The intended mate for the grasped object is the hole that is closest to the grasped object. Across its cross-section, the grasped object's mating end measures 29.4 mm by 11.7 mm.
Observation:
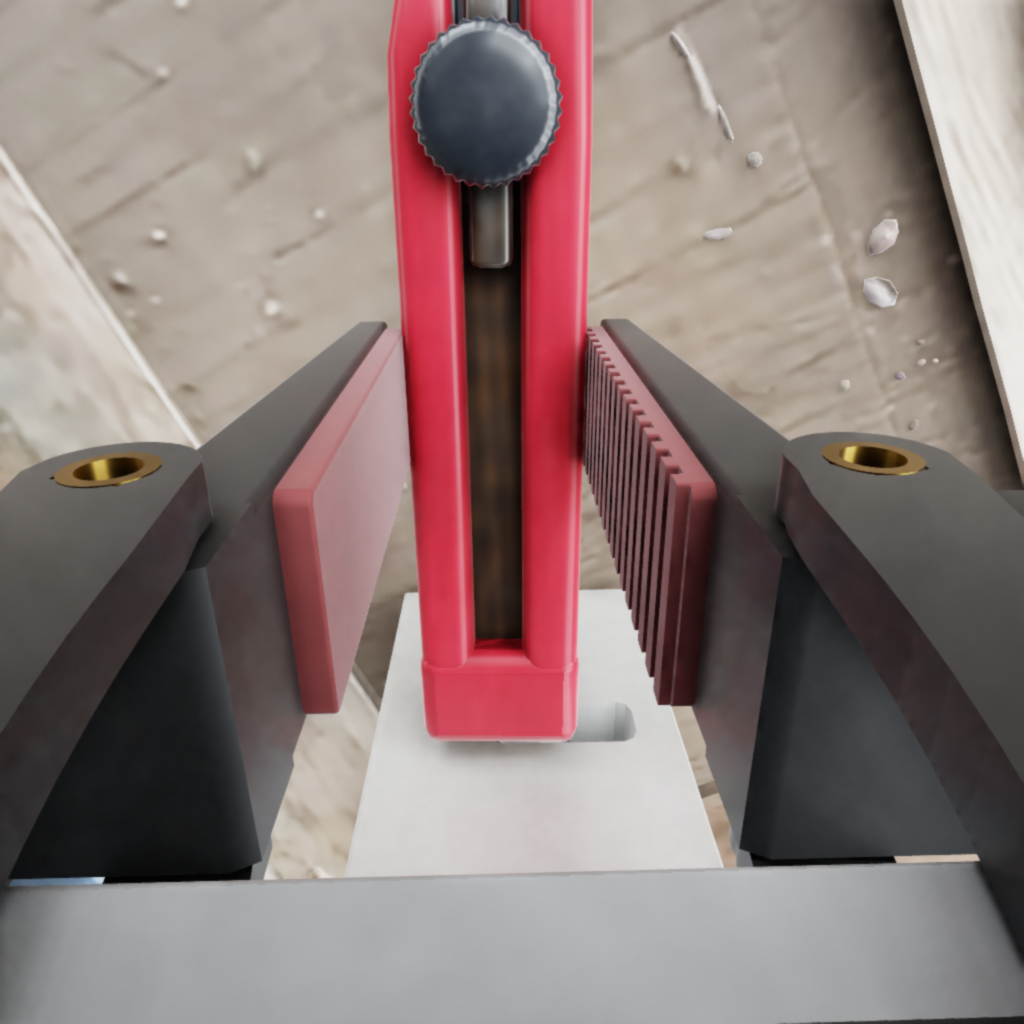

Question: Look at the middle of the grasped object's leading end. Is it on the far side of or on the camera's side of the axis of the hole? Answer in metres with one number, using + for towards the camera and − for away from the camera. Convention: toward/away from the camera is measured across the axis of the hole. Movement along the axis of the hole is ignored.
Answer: 0.0088
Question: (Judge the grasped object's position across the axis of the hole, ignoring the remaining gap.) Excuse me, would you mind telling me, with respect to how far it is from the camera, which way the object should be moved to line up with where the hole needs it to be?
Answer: Farther from the camera
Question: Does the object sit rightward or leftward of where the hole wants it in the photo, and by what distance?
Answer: Leftward, 12.3 mm
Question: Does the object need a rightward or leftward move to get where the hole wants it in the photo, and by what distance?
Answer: Rightward, 12.3 mm
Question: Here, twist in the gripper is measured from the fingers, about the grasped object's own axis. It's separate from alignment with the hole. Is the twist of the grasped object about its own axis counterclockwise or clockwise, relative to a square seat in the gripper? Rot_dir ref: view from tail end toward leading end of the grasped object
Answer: Clockwise
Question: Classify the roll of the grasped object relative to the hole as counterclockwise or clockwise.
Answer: Clockwise
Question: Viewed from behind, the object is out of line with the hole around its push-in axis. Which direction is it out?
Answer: Clockwise
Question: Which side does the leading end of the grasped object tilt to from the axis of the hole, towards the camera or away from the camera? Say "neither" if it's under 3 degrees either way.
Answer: neither
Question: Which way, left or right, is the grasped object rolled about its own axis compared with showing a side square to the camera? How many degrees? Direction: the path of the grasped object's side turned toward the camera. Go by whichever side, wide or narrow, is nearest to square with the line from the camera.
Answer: 3 degrees left
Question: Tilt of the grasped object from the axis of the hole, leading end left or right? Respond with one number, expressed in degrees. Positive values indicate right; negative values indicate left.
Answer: 0
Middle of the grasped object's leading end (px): (501, 728)
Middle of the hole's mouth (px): (561, 721)
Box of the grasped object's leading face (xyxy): [426, 710, 574, 746]
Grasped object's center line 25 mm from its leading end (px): (499, 618)
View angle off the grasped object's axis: 51 degrees
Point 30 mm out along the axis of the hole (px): (564, 598)
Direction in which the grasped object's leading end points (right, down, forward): [0.01, 0.92, 0.39]
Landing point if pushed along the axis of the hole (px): (501, 750)
